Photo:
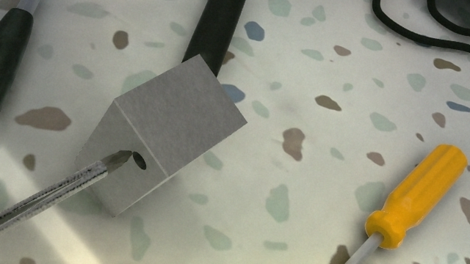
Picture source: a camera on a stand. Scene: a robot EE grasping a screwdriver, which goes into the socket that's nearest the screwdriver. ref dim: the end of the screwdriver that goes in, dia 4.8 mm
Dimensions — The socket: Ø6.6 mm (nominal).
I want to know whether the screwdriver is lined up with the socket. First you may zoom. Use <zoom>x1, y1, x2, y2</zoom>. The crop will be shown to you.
<zoom>50, 90, 170, 210</zoom>
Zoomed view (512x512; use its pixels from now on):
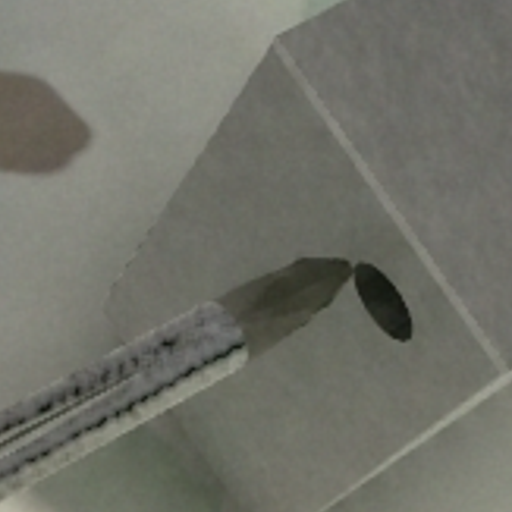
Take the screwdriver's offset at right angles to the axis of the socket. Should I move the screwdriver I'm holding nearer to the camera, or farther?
I should move it farther.
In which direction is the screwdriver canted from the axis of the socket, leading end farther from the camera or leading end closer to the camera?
Farther
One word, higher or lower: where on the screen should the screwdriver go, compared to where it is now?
lower
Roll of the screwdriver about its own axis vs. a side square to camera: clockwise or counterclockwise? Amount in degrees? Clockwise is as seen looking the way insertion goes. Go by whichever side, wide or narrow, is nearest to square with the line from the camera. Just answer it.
7 degrees counterclockwise
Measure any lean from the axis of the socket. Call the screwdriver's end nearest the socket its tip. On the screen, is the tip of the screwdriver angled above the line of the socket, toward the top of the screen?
No
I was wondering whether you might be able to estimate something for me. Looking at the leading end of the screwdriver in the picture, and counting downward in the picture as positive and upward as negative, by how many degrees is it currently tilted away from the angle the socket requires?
+3°
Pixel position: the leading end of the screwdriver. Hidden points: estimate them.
(348, 267)
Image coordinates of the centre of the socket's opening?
(382, 302)
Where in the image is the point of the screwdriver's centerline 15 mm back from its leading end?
(164, 366)
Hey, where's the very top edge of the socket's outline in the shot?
(357, 263)
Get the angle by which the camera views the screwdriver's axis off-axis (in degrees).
59
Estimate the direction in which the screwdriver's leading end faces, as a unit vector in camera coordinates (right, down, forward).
[0.62, -0.39, 0.68]
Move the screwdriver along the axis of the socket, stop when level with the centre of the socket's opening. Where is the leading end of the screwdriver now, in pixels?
(387, 242)
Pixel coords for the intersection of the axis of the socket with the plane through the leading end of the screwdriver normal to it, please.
(345, 326)
